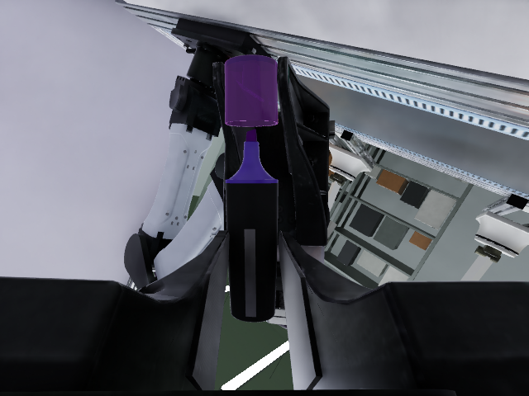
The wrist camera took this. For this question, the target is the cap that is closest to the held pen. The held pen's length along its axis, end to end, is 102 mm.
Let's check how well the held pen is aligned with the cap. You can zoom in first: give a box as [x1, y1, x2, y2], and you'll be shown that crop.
[210, 90, 320, 200]
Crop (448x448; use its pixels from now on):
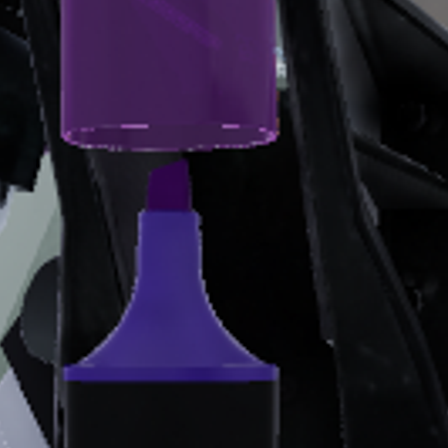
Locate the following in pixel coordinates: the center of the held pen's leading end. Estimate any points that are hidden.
(169, 159)
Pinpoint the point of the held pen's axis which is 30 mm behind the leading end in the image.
(171, 397)
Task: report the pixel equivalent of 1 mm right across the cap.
8.0
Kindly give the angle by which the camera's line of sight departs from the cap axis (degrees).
79.5°
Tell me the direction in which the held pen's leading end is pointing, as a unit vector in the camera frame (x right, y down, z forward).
[0.00, -1.00, -0.09]
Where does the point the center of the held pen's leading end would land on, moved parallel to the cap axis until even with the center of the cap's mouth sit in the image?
(169, 140)
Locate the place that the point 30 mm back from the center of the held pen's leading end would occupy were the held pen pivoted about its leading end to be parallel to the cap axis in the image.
(171, 397)
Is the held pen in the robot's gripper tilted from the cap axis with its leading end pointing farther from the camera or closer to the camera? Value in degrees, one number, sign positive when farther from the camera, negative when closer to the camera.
-0.9
